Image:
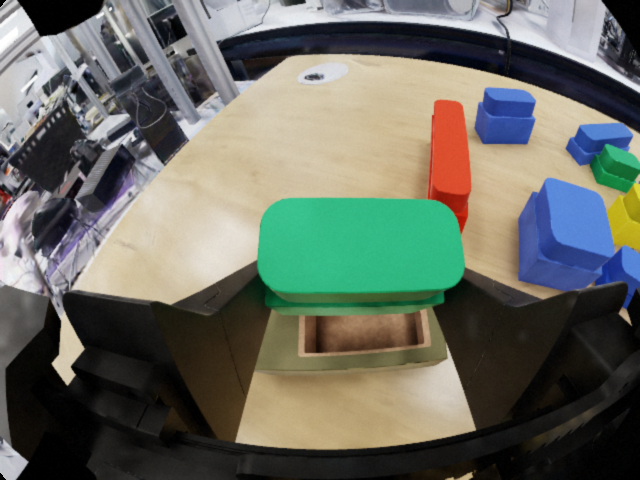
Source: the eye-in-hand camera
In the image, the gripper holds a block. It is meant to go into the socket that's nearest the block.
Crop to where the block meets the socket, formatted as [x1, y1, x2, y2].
[210, 180, 490, 460]
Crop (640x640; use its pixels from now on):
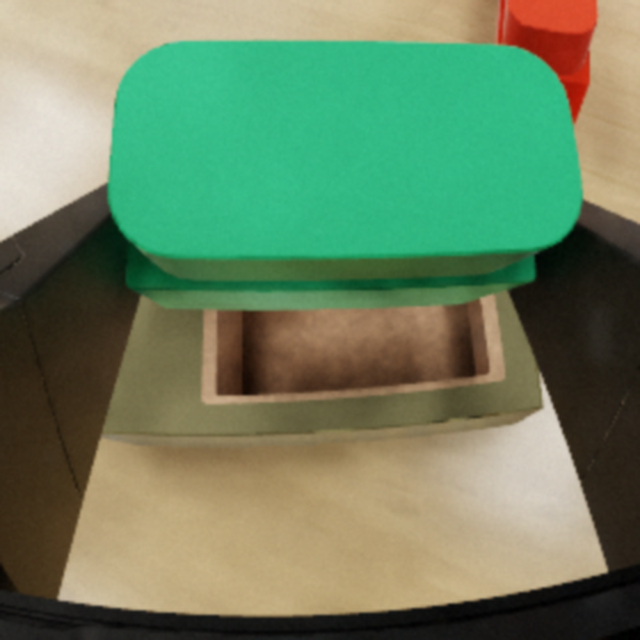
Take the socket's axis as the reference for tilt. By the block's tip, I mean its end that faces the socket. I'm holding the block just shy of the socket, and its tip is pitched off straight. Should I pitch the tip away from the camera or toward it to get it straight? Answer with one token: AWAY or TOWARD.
TOWARD
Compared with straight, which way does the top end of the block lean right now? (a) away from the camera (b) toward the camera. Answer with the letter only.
b
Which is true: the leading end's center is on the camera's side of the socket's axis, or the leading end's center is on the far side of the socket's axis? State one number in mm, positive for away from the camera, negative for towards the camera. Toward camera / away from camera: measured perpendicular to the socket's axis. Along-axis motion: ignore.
10
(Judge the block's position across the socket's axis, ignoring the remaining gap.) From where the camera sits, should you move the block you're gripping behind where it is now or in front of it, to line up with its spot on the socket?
In front
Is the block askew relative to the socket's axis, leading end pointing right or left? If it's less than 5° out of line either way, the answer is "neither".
Left
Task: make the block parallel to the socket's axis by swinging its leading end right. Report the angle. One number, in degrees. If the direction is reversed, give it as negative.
8
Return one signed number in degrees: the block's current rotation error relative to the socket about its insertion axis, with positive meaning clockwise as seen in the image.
2
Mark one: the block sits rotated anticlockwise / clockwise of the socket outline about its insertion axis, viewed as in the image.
clockwise
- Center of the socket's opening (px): (347, 319)
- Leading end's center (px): (315, 235)
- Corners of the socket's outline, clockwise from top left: (217, 264), (471, 237), (490, 374), (215, 396)
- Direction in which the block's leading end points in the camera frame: [0.01, 0.34, 0.94]
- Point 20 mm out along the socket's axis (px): (339, 296)
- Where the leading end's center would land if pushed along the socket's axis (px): (332, 284)
